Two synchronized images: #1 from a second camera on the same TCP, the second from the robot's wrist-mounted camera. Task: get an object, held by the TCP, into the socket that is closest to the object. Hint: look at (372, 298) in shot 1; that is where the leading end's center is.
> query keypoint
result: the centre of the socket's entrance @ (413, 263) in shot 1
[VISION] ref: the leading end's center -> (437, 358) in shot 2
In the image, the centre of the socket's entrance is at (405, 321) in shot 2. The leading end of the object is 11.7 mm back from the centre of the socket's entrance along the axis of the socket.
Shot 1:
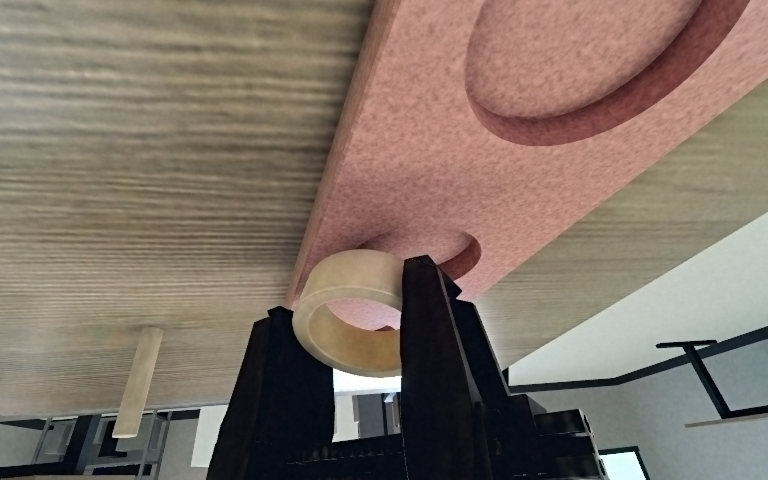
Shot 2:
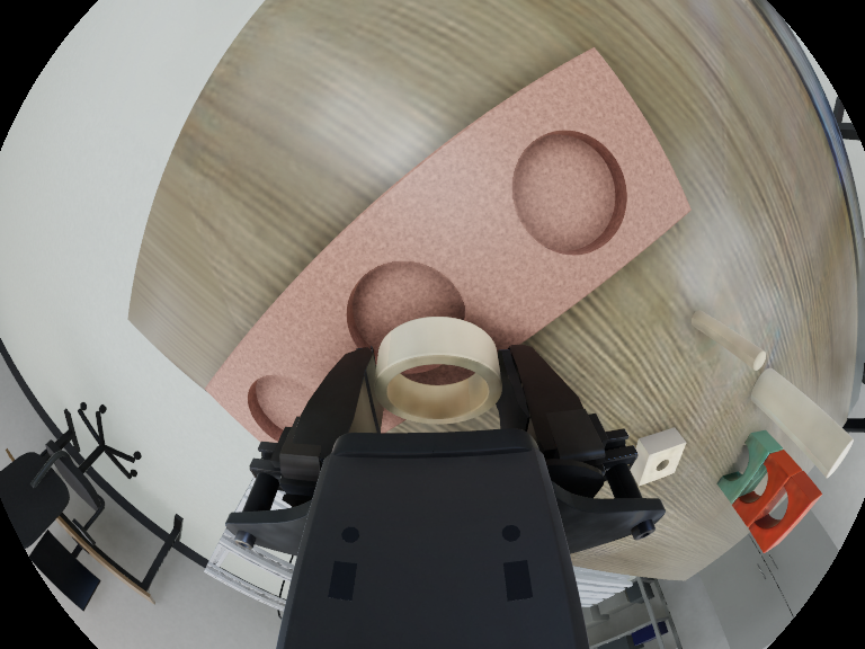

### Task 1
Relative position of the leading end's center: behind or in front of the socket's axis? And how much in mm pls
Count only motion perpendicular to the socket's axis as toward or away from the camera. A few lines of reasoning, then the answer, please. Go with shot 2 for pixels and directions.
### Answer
Shot 2: leading end at (437, 358), socket at (405, 321)
Shot 1: leading end at (372, 298), socket at (413, 263)
Let g be the gap along the axis, d the offset away from shot 2's camera, and s the offset to the right in shot 2
s ≈ 13.1 mm
In shot 2 it looks 9.2 mm out along the axis: 0.39 g + 0.91 d - 0.13 s = 9.2
In shot 1 it looks 8.5 mm out along the axis: 0.88 g - 0.46 d + 0.11 s = 8.5
Solving: g = 11.7 mm, d = 7.0 mm
Final answer: 7.0 mm behind

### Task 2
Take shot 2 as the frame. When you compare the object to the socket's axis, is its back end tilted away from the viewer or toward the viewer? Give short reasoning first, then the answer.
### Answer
Leading end at (437, 358)
10 mm back along its center line: (438, 382)
If it were straight, that would be at (437, 373)
The difference has a component of 10.0 px away from the viewer
At about 2.66 px/mm, that's 10.0 / 2.66 = 3.8 mm
Its back end leans asin(3.8 / 10) = 22° that way, so its leading end points toward the viewer
Final answer: Away

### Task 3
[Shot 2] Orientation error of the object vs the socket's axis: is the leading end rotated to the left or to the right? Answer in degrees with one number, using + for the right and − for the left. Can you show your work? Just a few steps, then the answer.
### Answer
Leading end at (437, 358)
10 mm back along its center line: (438, 382)
If it were straight, that would be at (437, 373)
The difference has a component of 2.5 px to the right
At about 3.14 px/mm, that's 2.5 / 3.14 = 0.8 mm
Its back end leans asin(0.8 / 10) = 5° that way, so its leading end points to the left
Final answer: -5
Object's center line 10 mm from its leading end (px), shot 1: (366, 323)
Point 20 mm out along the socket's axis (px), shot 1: (422, 321)
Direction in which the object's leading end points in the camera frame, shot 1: [0.13, -0.62, 0.78]
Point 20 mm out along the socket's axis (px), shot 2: (398, 345)
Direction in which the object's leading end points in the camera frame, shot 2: [0.00, -0.71, 0.70]
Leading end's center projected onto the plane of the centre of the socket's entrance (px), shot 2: (438, 343)
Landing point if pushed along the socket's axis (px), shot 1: (369, 265)
